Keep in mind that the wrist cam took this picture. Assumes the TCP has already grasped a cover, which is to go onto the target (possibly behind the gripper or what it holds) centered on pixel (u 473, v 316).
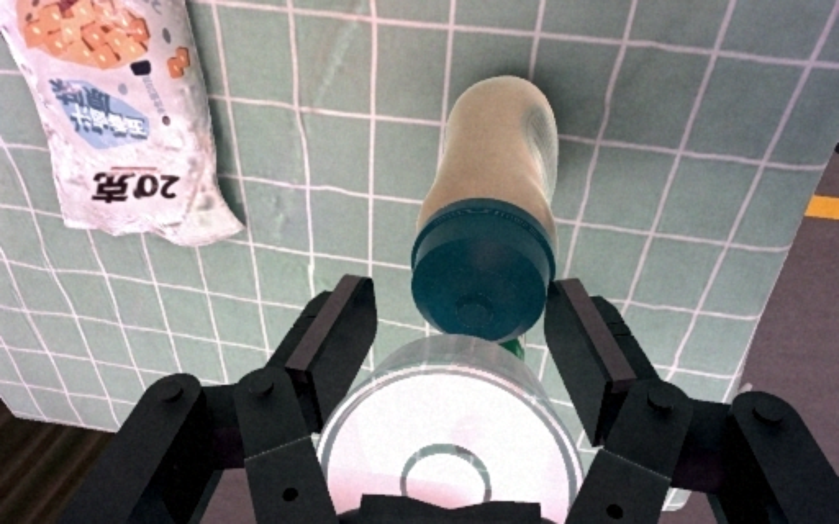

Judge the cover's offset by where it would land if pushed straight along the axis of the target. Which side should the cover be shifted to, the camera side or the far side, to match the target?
The far side, 1.6 mm.
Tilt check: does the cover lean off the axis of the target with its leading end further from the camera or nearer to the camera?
further
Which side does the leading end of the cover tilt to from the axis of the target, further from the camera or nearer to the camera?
further
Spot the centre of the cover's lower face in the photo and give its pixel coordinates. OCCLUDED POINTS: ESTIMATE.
[453, 428]
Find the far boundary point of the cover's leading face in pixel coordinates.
[440, 515]
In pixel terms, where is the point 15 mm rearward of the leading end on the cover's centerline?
[449, 460]
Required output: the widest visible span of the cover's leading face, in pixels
200
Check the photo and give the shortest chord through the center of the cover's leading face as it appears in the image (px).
181
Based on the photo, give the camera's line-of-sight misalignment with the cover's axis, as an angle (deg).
27.4
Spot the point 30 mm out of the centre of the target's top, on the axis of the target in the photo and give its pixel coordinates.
[461, 391]
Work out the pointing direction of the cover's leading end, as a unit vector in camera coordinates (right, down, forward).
[0.13, -0.19, 0.97]
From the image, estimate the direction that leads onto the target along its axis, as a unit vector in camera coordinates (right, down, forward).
[0.18, -0.58, 0.79]
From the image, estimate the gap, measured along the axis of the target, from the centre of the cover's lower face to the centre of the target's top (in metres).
0.0430
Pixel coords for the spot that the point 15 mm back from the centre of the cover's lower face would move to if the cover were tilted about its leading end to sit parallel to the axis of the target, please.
[444, 483]
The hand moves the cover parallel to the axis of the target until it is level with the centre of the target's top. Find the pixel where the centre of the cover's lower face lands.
[472, 312]
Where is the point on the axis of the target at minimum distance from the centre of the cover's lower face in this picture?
[455, 432]
